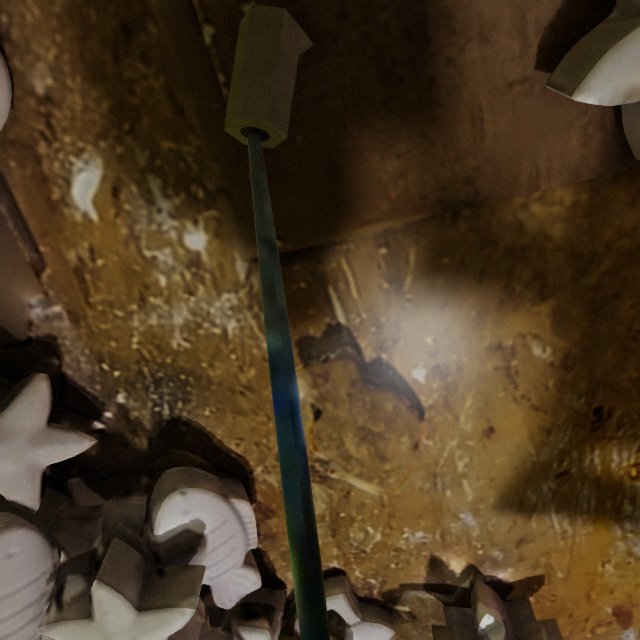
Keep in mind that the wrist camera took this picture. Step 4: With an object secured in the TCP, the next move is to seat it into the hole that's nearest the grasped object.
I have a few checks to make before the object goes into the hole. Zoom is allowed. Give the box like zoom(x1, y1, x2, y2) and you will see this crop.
zoom(180, 90, 360, 270)
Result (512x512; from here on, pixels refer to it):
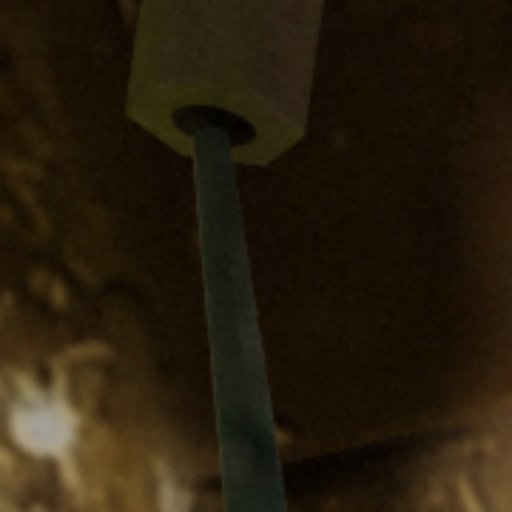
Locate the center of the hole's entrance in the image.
(213, 126)
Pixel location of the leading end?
(210, 137)
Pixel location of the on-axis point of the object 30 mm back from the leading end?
(247, 443)
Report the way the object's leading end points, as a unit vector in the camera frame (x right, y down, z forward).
[-0.14, -0.98, 0.16]
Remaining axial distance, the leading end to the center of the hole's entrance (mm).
2 mm
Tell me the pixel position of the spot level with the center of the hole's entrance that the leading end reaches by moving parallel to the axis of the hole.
(213, 116)
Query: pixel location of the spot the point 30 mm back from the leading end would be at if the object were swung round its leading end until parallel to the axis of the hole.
(163, 451)
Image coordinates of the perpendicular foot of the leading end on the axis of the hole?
(210, 147)
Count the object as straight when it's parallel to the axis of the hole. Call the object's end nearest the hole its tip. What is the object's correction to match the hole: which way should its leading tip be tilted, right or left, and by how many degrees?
Right, 14 degrees
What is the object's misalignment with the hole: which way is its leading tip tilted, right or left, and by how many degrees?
Left, 14 degrees
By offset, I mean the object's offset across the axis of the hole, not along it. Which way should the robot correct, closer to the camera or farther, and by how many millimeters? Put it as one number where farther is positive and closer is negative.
+2 mm
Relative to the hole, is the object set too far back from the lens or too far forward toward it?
Too far forward toward the lens, 2 mm.
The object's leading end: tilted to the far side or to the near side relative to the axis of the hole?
far side
